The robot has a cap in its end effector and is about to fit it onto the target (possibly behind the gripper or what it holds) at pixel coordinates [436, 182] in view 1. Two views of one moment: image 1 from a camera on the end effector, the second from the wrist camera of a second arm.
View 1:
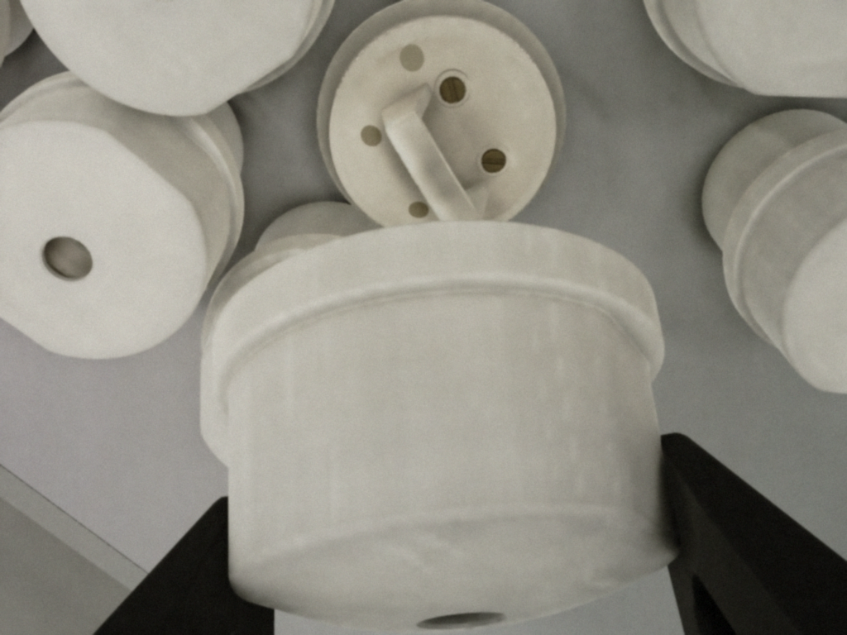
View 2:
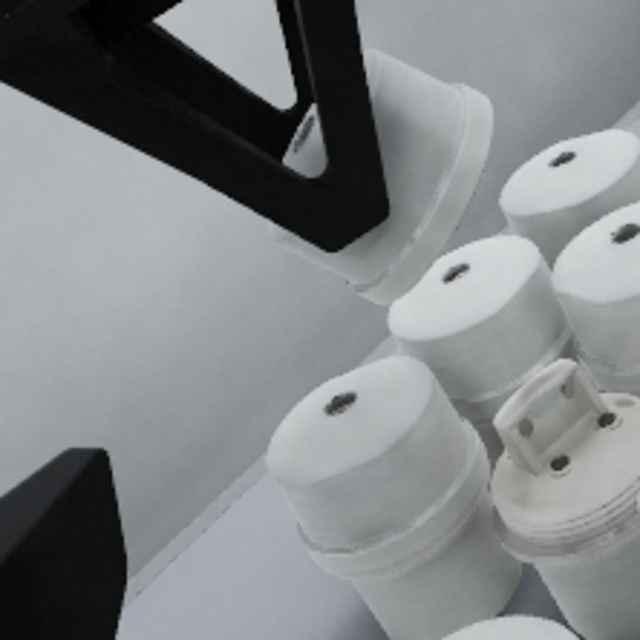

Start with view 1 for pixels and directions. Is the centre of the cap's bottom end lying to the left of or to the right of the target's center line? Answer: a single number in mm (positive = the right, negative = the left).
-2.1
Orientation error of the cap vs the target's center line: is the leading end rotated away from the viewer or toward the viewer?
Toward
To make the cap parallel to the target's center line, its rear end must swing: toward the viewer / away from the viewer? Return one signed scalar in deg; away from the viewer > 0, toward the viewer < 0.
-33
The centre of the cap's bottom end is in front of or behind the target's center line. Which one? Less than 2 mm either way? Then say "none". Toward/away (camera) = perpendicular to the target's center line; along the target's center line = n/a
none
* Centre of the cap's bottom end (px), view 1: (435, 342)
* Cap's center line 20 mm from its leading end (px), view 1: (451, 510)
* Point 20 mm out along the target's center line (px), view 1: (441, 229)
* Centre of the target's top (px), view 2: (531, 386)
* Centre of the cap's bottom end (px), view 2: (430, 198)
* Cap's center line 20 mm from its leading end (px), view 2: (350, 157)
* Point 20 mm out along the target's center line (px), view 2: (495, 317)
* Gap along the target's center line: 52.1 mm
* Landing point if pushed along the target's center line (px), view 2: (529, 382)
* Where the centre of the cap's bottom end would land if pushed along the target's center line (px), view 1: (424, 185)
